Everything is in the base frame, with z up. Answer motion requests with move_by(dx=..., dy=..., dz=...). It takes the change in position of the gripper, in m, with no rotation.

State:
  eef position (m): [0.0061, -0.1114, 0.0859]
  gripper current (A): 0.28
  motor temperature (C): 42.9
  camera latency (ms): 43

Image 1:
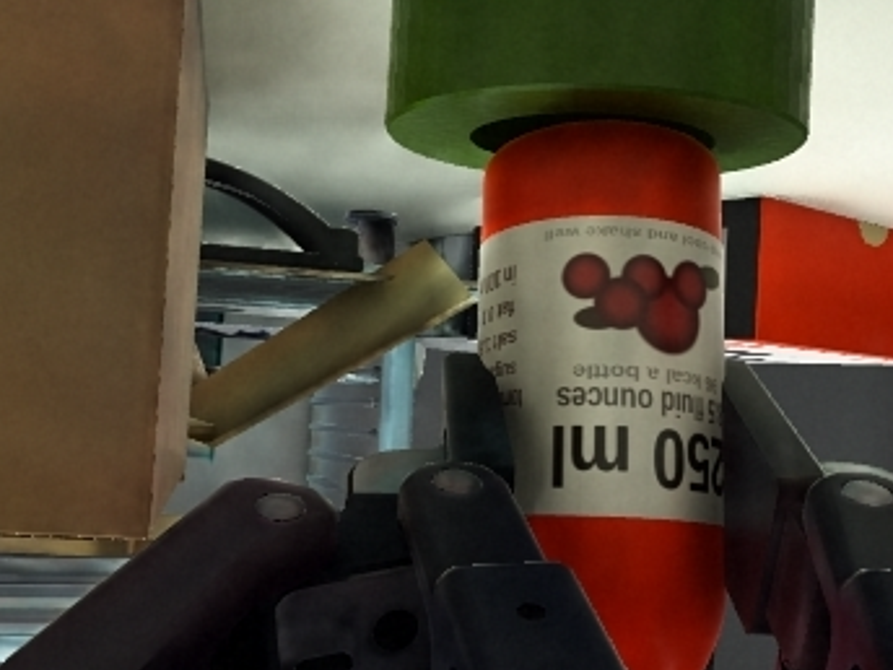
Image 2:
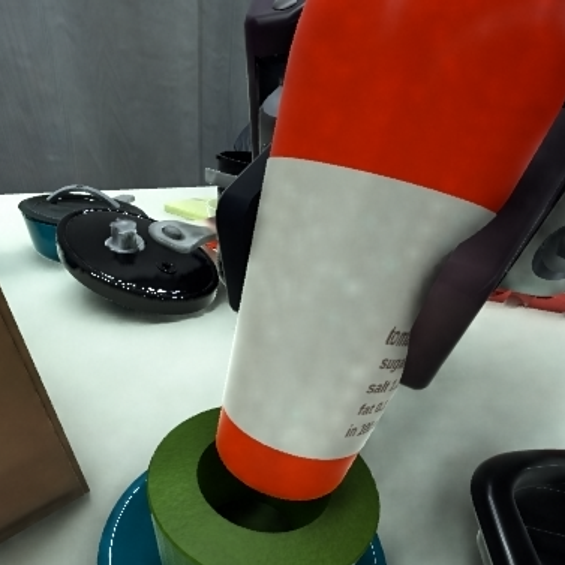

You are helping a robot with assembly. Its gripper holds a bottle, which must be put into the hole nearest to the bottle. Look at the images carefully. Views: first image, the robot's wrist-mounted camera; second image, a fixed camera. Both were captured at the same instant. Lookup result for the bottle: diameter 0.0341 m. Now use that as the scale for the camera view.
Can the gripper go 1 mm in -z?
move_by(dx=0.0000, dy=0.0000, dz=-0.0010)

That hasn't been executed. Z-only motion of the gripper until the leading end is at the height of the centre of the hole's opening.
move_by(dx=0.0000, dy=0.0000, dz=-0.0029)
